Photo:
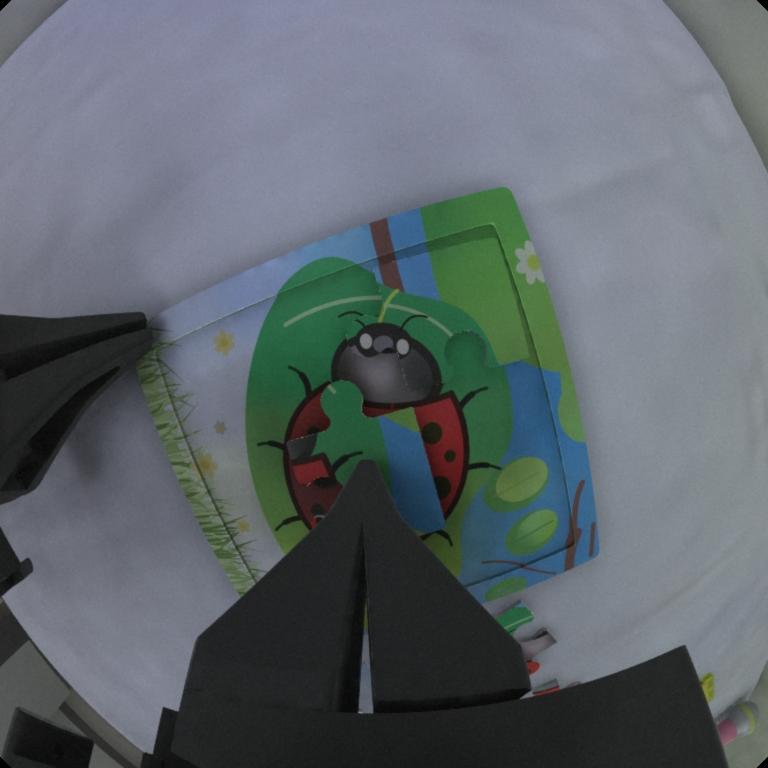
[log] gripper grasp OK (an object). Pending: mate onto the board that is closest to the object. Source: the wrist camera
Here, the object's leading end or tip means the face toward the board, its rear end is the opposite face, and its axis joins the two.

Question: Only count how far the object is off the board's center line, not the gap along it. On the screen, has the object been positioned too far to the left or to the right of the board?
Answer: It has been positioned too far to the left.
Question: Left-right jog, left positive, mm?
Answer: -1 mm
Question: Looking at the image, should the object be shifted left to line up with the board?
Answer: No
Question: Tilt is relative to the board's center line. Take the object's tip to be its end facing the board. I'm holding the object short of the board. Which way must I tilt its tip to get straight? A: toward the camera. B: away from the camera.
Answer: A
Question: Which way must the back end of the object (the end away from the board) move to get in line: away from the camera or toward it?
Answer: Away from the camera
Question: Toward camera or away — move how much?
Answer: 6 mm toward the camera.
